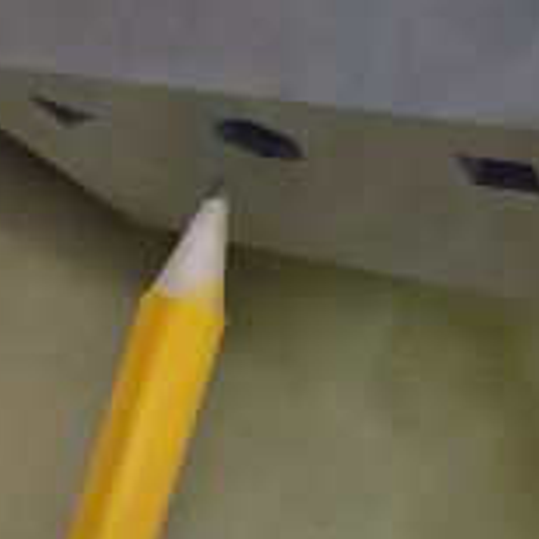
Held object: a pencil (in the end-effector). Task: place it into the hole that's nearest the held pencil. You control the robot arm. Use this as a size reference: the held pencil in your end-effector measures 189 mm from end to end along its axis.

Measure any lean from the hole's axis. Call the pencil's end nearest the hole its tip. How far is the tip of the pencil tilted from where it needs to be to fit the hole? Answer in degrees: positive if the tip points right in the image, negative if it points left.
-2.3°
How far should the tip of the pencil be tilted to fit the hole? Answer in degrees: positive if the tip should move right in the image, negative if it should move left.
+2.3°
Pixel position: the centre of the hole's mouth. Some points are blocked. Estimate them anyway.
(257, 140)
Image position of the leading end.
(223, 179)
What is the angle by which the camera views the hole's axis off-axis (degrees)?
73.9
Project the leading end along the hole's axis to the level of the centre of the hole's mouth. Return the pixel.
(240, 131)
